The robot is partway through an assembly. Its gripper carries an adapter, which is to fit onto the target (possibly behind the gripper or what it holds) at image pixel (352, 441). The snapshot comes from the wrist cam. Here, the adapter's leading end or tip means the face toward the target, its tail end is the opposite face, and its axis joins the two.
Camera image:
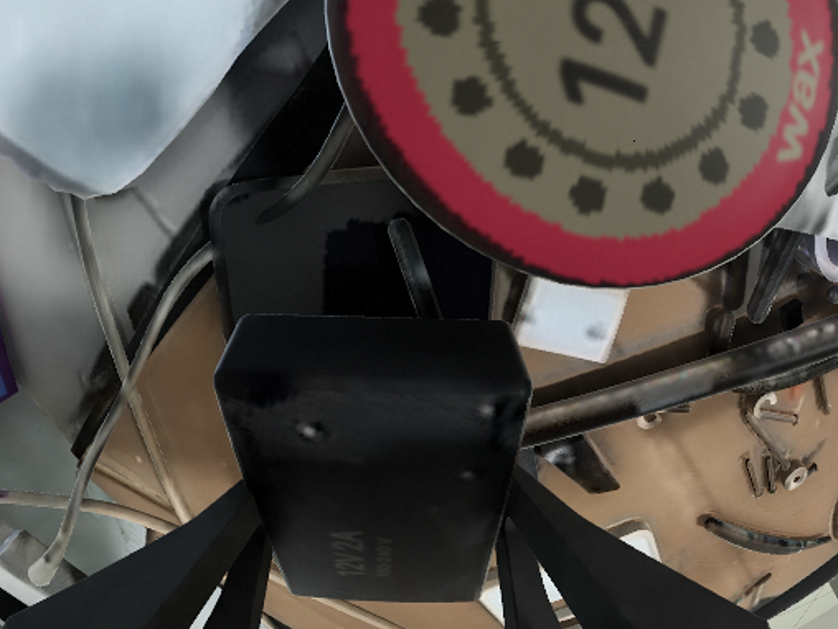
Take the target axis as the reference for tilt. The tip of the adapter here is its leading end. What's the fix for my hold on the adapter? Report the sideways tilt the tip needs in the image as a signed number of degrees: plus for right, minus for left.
7.9°
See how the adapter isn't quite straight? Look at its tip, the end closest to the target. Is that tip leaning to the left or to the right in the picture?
Left
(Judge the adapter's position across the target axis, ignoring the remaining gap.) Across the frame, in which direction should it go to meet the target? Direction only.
left
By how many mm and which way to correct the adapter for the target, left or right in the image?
11 mm left
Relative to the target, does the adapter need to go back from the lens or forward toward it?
Back from the lens, 13 mm.
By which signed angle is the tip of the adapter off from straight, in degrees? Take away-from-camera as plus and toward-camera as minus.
-8.7°
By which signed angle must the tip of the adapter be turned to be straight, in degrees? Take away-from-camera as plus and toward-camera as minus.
+8.7°
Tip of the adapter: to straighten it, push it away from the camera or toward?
Away
